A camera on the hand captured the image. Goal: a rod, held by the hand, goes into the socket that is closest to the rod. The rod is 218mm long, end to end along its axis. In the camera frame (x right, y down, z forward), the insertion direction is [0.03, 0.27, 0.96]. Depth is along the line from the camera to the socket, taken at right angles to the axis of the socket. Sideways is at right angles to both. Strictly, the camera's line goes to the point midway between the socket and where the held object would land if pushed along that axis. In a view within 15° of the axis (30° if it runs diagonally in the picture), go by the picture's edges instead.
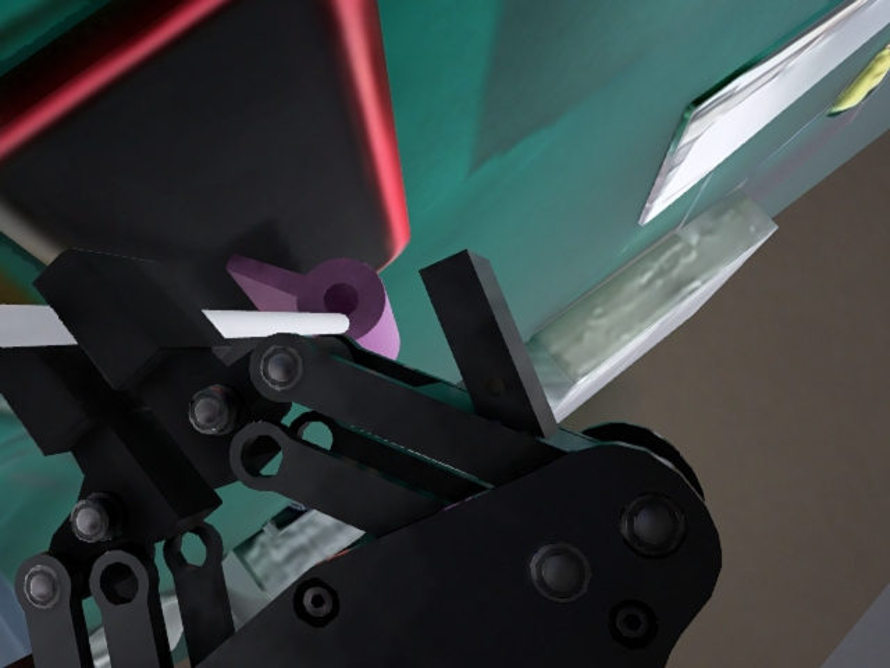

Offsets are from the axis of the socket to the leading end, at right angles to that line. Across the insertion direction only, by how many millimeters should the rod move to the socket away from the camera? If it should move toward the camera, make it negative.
+6.0 mm

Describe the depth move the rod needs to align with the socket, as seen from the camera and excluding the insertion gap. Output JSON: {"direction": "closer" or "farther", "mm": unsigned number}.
{"direction": "farther", "mm": 6.0}

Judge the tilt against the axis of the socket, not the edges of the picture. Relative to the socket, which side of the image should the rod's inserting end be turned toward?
Left

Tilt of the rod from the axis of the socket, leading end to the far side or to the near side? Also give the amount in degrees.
Far side, 9.8 deg

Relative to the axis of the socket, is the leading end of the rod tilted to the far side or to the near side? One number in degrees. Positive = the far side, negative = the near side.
9.8
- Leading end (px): [340, 323]
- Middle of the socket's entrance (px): [341, 299]
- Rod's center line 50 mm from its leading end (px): [254, 324]
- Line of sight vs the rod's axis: 18.5 deg
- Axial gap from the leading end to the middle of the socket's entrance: 1.6 mm
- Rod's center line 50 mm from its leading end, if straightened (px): [301, 249]
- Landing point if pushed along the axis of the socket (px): [341, 325]
